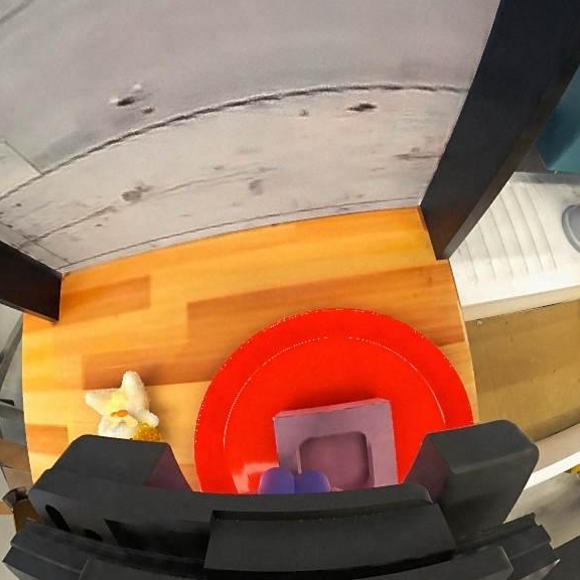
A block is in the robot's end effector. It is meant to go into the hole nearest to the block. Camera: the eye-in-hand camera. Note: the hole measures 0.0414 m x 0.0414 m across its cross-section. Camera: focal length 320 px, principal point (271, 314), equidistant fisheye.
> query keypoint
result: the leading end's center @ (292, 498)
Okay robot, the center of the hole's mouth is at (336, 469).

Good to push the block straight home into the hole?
No. Swing the block's rear end 6 degrees to the left and 6 degrees nearer to the camera, pivoting on its leading end. Turn it 13 degrees anticlockwise, as seen from its rear end. Move the block 23 mm to the right and 14 mm nearer to the camera. Then guide it straight in.
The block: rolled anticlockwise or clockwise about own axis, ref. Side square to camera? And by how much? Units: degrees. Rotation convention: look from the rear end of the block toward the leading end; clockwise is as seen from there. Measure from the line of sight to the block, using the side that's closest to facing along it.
Clockwise, 8 degrees
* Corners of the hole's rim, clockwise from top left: (294, 438), (369, 428), (376, 497), (302, 507)
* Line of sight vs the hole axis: 16 degrees
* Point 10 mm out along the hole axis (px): (337, 474)
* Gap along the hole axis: 10 mm
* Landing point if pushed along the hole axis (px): (294, 492)
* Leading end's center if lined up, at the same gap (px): (337, 474)
